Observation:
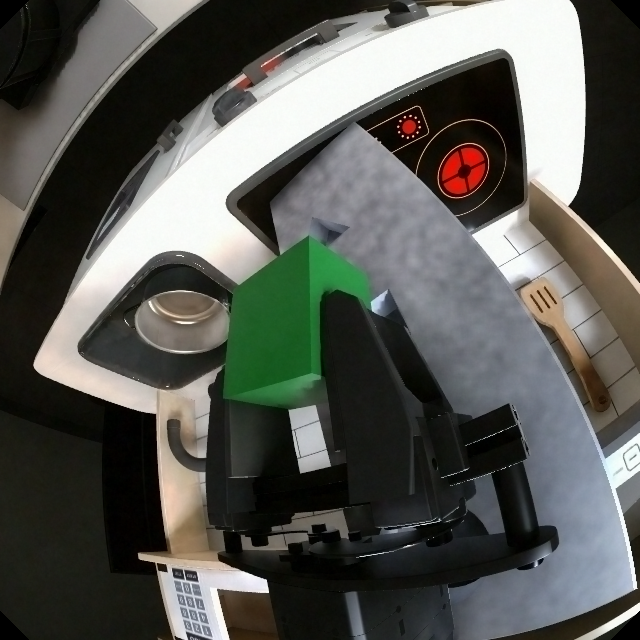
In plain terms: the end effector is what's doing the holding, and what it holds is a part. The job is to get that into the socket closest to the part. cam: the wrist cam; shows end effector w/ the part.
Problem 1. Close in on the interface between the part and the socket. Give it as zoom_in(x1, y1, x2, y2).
zoom_in(220, 170, 500, 450)
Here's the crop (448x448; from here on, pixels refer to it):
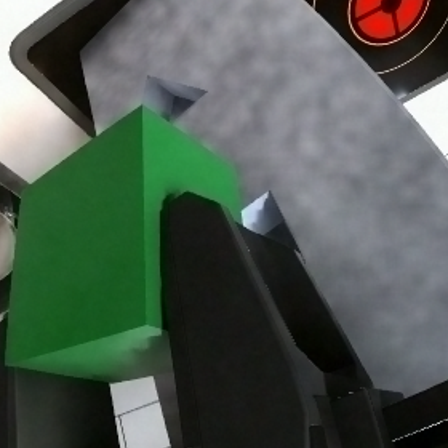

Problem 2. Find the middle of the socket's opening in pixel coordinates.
(233, 302)

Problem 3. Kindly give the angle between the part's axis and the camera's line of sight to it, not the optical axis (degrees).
45

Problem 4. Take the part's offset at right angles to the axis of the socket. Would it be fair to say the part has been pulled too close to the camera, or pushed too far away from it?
pulled

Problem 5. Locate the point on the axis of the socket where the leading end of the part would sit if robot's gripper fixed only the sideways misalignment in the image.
(165, 277)

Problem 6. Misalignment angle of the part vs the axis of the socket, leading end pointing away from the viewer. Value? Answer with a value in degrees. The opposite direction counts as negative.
-1

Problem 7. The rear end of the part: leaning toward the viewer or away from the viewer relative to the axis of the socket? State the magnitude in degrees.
1 deg away

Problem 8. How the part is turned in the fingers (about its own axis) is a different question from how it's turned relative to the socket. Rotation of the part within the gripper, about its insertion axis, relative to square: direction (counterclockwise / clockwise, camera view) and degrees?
clockwise, 10°

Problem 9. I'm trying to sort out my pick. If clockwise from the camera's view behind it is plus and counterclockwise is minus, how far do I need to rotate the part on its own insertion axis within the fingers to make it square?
-10°

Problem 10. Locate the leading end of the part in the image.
(172, 281)

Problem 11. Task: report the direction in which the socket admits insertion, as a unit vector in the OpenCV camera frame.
[0.67, 0.30, 0.68]

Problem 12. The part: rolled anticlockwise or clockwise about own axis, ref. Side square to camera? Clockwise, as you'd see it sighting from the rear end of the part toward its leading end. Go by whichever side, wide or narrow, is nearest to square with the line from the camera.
anticlockwise

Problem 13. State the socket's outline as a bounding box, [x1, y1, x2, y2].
[153, 189, 340, 415]

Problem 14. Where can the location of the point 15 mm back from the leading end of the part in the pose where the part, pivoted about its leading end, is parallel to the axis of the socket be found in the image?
(118, 260)

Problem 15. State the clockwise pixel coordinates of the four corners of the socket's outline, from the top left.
(153, 274), (270, 189), (340, 339), (192, 415)

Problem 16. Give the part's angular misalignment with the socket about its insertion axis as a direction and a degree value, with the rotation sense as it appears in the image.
clockwise 15 deg

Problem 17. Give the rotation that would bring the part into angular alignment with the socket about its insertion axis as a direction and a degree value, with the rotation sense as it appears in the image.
anticlockwise 15 deg

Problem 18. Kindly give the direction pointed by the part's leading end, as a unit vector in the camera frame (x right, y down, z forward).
[0.68, 0.31, 0.66]
